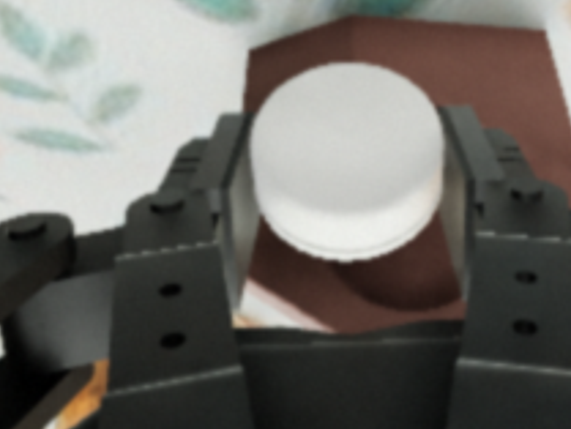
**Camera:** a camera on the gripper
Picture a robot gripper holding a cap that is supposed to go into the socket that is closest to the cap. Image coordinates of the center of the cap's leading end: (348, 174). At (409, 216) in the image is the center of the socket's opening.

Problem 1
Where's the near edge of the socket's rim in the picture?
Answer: (411, 311)
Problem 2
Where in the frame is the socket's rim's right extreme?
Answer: (502, 216)
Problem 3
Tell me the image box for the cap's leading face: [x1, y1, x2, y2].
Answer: [254, 99, 442, 261]
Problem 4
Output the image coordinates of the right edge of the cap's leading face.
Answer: (443, 174)
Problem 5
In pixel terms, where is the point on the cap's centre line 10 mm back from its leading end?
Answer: (347, 146)
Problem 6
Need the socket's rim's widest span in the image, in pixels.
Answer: 186 px
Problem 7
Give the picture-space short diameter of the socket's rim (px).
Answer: 177 px
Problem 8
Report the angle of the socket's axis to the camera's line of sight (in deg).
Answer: 19°
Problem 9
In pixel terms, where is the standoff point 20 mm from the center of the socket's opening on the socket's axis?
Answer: (412, 184)
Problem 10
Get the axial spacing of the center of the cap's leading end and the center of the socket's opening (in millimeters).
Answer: 28.8 mm
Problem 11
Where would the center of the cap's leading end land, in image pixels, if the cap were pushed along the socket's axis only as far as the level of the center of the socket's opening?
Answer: (353, 221)
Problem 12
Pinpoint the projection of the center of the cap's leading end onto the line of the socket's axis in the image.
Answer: (413, 168)
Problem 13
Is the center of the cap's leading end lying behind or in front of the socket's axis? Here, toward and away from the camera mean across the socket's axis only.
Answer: in front
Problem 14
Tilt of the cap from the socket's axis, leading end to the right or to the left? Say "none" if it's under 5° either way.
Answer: none
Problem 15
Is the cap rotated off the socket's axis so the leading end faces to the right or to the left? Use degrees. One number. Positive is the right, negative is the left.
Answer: 0
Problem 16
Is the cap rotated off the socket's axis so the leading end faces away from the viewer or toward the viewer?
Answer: toward
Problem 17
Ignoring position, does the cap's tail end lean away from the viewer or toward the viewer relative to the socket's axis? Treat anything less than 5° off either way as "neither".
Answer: away
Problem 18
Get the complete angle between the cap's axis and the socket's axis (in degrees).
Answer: 9°
